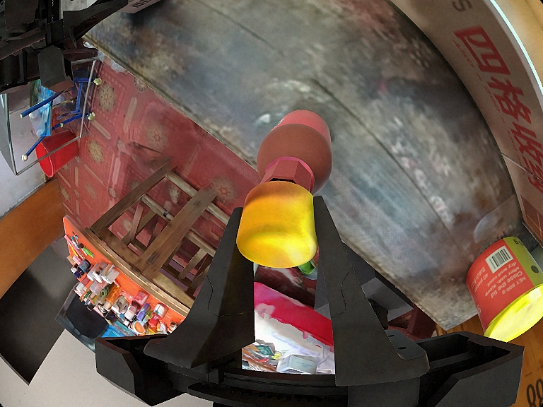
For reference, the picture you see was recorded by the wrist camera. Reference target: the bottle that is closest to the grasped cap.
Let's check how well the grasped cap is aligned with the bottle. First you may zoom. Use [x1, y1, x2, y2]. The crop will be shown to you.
[210, 130, 370, 290]
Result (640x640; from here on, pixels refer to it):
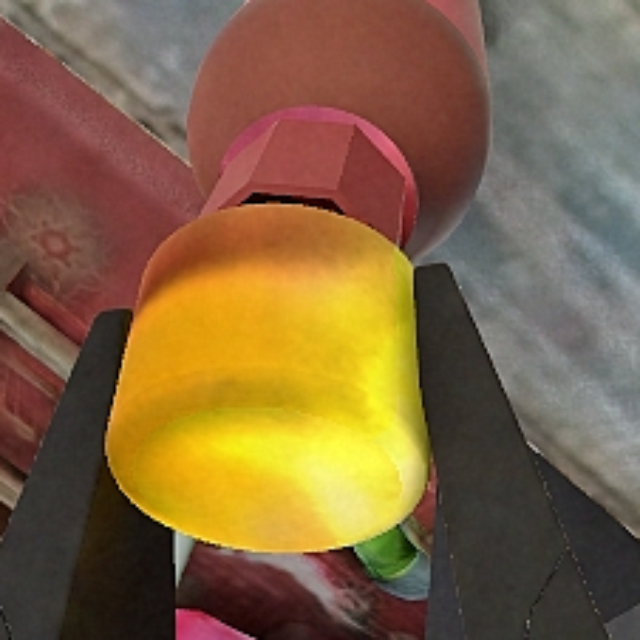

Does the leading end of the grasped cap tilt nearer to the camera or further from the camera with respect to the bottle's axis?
Nearer

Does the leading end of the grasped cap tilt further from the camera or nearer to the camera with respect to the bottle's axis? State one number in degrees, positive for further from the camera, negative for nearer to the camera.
-14

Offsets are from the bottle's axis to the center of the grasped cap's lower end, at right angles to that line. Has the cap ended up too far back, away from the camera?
No

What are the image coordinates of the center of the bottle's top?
[290, 278]

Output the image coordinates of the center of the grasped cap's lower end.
[283, 298]

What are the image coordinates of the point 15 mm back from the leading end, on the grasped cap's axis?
[274, 398]

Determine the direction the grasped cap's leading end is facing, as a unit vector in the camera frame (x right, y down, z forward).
[0.10, -0.73, 0.68]

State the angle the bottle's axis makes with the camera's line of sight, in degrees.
31

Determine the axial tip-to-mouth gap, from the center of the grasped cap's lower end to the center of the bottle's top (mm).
9.0

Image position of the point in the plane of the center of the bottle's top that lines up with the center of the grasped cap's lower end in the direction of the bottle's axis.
[295, 262]

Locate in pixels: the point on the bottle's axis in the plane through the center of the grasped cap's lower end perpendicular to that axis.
[278, 315]
